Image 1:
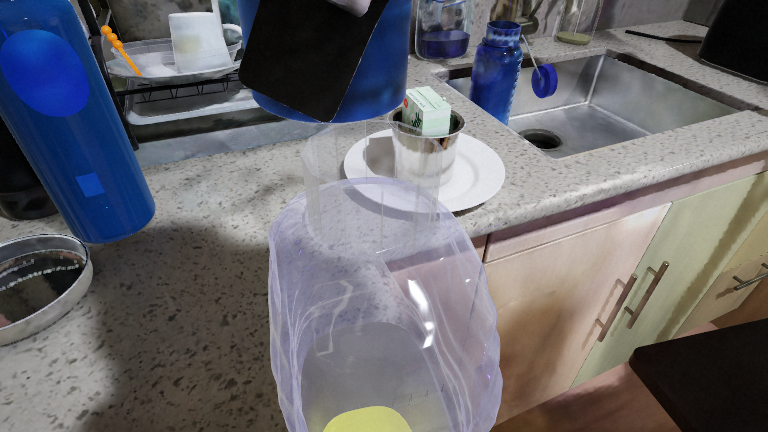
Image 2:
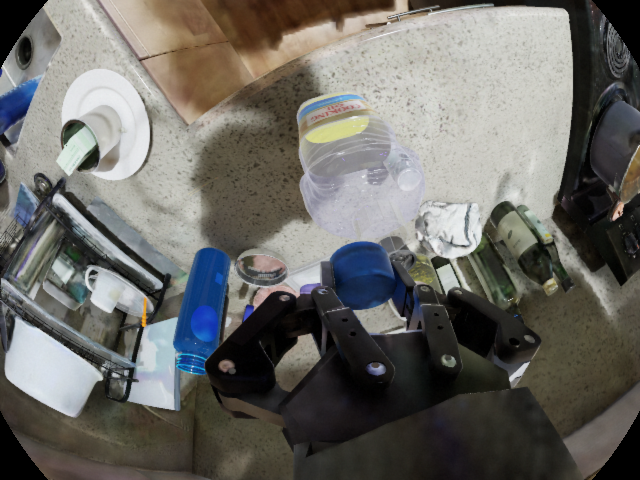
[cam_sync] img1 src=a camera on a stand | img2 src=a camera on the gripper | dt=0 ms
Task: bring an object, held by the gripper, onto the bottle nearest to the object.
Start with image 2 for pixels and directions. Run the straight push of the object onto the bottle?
No. Shift the object 2.1 cm to the right and 0.6 cm nearer to the camera. Then push it straight on.
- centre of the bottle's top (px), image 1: x=373, y=150
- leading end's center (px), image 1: x=330, y=94
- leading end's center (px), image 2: x=358, y=261
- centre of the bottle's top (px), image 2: x=384, y=239
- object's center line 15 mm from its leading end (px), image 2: x=361, y=279
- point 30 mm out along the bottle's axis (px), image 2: x=396, y=275
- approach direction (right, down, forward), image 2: [-0.07, -0.72, 0.69]
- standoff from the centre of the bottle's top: 0.7 cm
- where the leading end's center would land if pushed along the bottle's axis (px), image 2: x=356, y=253
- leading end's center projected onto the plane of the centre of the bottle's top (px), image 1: x=332, y=117

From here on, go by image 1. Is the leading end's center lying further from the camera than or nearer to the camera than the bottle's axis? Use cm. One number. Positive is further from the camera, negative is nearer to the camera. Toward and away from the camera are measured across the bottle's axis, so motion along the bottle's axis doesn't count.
+1.9

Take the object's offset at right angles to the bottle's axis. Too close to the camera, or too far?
Too far.
